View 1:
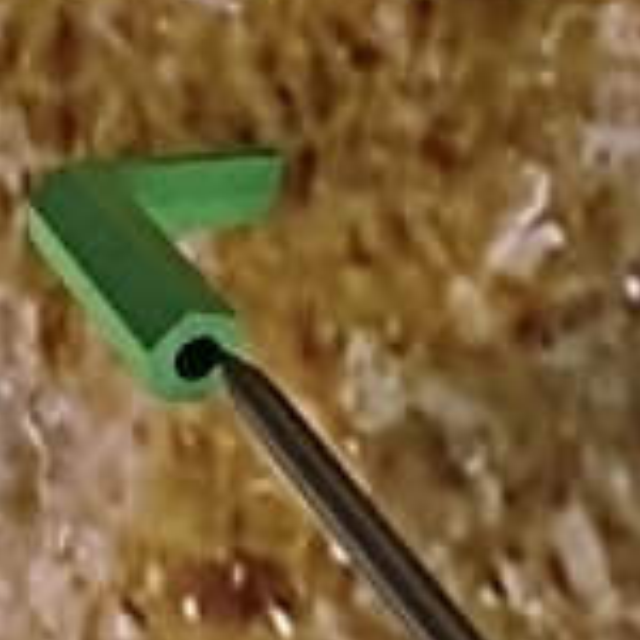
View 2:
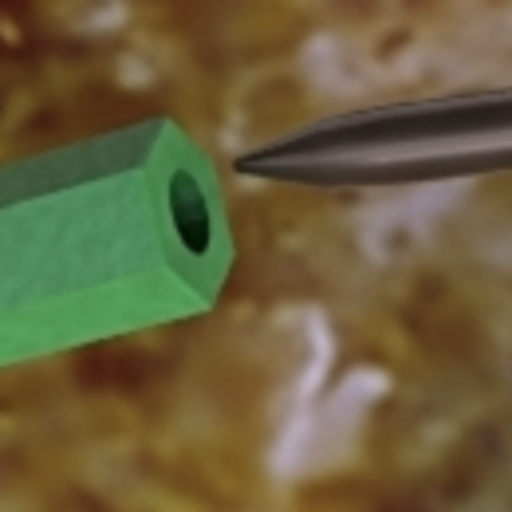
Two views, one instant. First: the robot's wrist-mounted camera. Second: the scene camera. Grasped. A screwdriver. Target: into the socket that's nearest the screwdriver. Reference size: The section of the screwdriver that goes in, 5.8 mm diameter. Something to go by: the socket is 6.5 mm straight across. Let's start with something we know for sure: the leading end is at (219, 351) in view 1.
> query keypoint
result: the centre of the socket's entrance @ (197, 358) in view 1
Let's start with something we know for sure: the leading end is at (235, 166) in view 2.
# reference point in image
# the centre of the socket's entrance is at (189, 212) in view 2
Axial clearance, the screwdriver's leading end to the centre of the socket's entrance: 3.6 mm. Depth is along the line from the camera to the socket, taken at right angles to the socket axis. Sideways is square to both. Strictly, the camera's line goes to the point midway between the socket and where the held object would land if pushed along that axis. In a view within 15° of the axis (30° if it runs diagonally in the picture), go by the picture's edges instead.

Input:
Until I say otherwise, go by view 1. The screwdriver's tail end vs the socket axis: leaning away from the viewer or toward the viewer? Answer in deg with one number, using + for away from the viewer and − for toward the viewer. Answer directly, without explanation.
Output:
8

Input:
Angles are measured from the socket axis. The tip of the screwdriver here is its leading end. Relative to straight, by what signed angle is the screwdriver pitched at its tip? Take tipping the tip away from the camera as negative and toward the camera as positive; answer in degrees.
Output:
+8°

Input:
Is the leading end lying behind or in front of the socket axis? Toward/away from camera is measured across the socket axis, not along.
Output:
In front
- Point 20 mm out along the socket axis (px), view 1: (266, 441)
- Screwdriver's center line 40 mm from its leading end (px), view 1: (387, 563)
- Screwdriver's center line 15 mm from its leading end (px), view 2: (433, 139)
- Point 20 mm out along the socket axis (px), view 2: (443, 139)
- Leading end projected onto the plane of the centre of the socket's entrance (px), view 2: (191, 178)
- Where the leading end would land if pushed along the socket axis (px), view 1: (207, 337)
